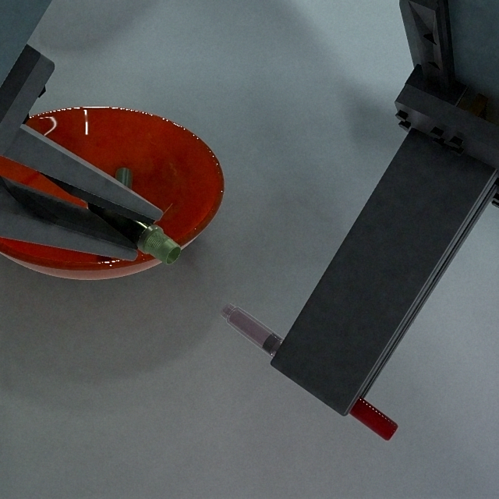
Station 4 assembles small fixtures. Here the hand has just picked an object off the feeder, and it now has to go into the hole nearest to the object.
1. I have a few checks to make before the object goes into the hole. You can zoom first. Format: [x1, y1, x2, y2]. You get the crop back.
[140, 220, 310, 390]
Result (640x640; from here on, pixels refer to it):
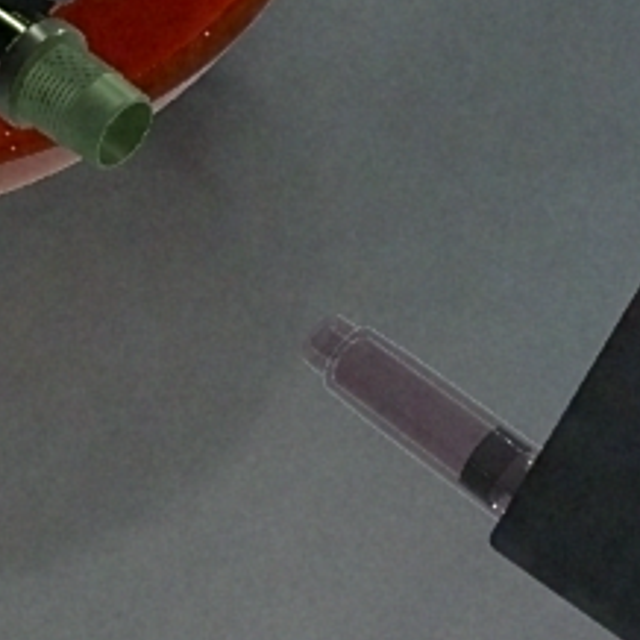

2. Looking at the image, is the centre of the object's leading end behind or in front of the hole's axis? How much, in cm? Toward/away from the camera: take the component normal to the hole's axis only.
0.8 cm behind

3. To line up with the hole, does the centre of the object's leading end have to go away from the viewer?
no
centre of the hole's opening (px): [124, 134]
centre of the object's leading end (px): [319, 336]
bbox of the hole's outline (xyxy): [98, 101, 150, 166]
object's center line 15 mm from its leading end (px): [441, 426]
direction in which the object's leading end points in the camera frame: [-0.77, -0.52, 0.37]
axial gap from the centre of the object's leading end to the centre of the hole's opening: 2.5 cm
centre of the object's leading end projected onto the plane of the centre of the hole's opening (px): [126, 196]
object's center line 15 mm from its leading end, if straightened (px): [442, 424]
